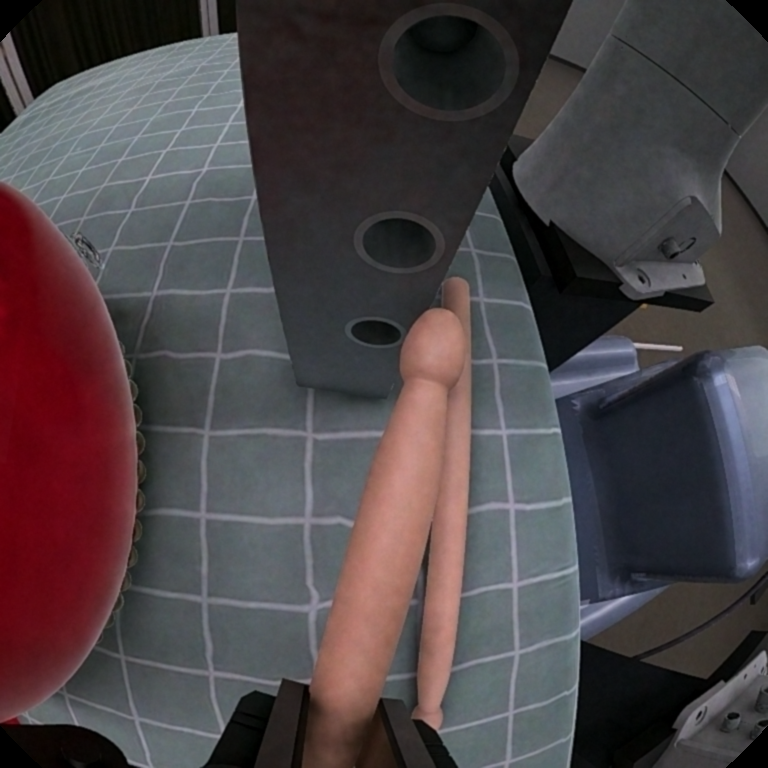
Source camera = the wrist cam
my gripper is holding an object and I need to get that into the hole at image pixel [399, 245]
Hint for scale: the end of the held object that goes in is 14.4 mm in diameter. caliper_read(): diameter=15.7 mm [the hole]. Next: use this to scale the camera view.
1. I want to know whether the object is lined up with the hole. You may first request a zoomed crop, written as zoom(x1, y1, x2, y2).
zoom(170, 130, 630, 590)
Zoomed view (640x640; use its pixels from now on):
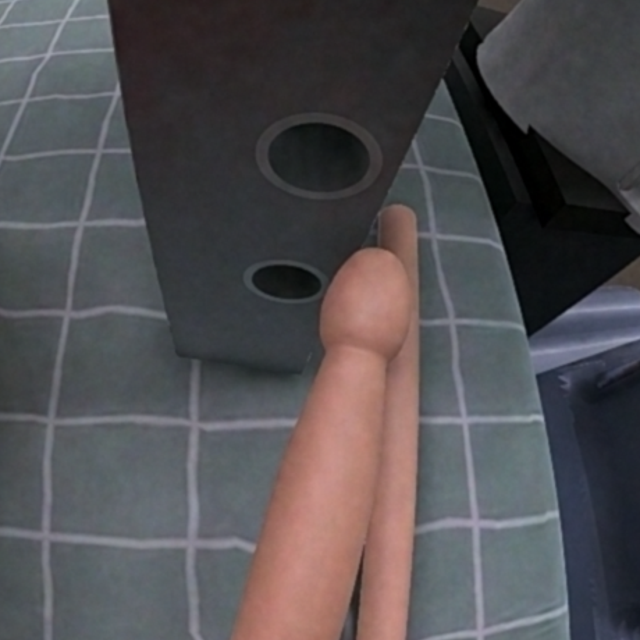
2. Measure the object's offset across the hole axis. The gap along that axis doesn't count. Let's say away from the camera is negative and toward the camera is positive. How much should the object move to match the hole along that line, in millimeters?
+13.6 mm
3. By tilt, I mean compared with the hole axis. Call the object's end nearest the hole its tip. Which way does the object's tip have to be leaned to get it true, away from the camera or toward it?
Away
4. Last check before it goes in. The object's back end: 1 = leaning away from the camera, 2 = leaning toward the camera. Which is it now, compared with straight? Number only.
1
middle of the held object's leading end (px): (379, 254)
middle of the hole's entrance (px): (318, 160)
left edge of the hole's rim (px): (267, 158)
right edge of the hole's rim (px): (370, 162)
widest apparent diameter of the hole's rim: 102 px
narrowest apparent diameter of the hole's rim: 69 px
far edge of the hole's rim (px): (319, 192)
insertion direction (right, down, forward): [0.10, -0.93, 0.36]
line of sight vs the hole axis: 46°
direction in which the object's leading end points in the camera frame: [0.25, -0.93, 0.28]
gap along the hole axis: 7.9 mm
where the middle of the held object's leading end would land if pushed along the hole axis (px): (379, 216)
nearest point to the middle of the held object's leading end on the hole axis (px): (314, 198)
